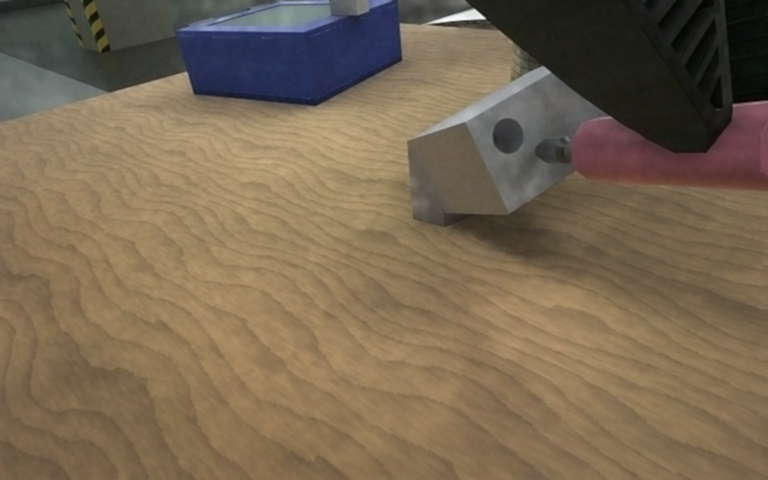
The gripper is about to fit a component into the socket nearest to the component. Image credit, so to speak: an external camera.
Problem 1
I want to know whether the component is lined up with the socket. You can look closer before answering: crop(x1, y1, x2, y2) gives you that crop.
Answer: crop(480, 50, 680, 250)
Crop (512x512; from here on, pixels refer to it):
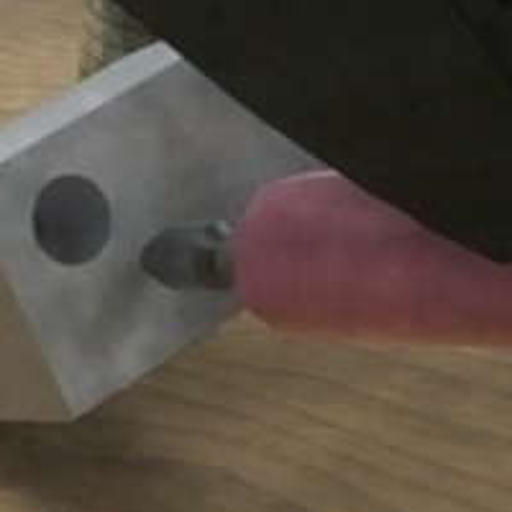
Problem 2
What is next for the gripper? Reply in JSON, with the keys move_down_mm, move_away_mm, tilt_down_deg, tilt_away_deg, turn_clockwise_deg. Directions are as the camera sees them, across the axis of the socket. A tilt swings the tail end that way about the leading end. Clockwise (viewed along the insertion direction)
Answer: {"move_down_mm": -4.8, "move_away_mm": -7.0, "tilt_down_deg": -5, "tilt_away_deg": -1, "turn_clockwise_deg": 0}
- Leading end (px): (152, 257)
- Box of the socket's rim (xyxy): [32, 174, 111, 265]
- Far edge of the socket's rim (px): (110, 212)
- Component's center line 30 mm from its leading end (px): (413, 252)
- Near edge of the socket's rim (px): (32, 227)
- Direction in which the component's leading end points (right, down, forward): [-0.35, -0.14, 0.93]
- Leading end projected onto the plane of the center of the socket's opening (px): (146, 258)
